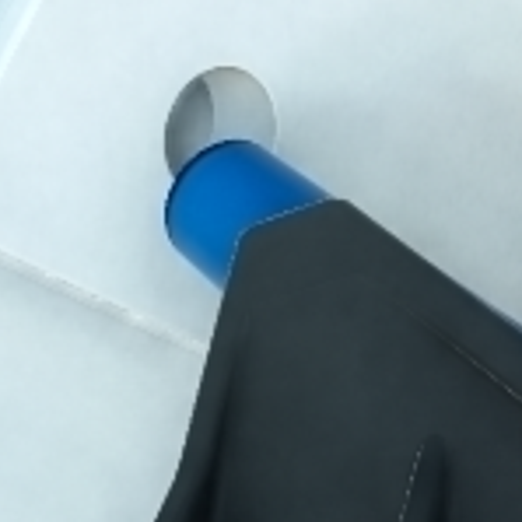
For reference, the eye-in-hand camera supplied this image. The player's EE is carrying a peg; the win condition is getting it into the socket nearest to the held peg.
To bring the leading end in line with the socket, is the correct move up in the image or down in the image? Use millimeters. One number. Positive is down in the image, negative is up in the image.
-7.6
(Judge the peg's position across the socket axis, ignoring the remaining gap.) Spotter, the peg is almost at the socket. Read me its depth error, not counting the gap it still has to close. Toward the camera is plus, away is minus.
+3.0 mm
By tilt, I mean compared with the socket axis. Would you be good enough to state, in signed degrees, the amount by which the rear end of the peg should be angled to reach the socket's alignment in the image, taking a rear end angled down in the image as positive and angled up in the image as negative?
-12.9°
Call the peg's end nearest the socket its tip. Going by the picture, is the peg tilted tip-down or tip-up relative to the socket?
tip-up
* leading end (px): (223, 202)
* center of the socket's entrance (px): (222, 135)
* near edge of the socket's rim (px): (168, 119)
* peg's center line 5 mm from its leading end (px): (244, 219)
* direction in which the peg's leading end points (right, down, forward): [-0.59, -0.35, 0.72]
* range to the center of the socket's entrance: 14.1 cm
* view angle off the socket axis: 37.0 deg
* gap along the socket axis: 7.6 mm
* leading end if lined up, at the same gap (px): (260, 144)
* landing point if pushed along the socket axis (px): (187, 190)
